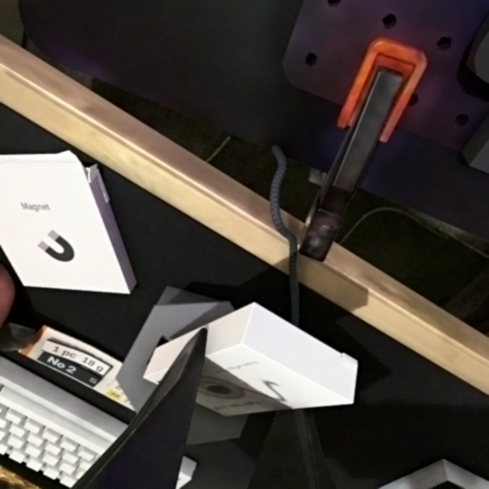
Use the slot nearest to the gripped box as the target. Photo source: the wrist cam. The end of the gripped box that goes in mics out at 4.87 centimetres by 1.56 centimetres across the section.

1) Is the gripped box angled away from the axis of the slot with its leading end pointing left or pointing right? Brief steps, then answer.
Leading end at (191, 382)
50 mm back along its center line: (245, 368)
If it were straight, that would be at (207, 390)
The difference has a component of 39.8 px right
At about 2.45 px/mm, that's 39.8 / 2.45 = 16.2 mm
Its tail end leans asin(16.2 / 50) = 19° that way, so its leading end points left
So: Left

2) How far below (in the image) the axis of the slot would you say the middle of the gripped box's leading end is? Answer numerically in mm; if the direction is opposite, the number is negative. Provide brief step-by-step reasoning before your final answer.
Leading end at (191, 382), slot at (196, 370)
Gap along the axis ≈ 7.4 mm
Pushed straight in, it lands at (189, 382)
Its miss has a component of 11.9 px down in the image
Scale that way ≈ 2.0 px/mm
Offset = 11.9 / 2.0 = 6.0 mm
So: 6.0

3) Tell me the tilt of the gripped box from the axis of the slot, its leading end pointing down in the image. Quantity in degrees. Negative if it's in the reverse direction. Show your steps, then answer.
Leading end at (191, 382)
50 mm back along its center line: (245, 368)
If it were straight, that would be at (207, 390)
The difference has a component of 20.8 px up in the image
At about 2.64 px/mm, that's 20.8 / 2.64 = 7.9 mm
Its tail end leans asin(7.9 / 50) = 9° that way, so its leading end points down in the image
So: 9

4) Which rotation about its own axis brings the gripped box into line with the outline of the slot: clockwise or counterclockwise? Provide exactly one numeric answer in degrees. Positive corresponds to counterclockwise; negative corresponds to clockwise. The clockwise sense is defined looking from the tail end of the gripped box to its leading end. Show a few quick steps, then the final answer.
Across its leading end, its midline runs from (185, 398) to (196, 368)
Matched to the slot, that would run from (185, 397) to (196, 368)
So it's rolled about 2° counterclockwise
So: -2

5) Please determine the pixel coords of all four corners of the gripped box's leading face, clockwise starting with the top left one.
(155, 347), (233, 387), (225, 417), (142, 377)

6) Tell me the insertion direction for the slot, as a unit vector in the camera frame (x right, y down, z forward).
[-0.25, 0.27, 0.93]

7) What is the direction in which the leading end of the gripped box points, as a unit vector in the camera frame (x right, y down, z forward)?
[-0.55, 0.38, 0.75]

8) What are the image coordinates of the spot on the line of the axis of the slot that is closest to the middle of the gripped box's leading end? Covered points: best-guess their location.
(198, 370)
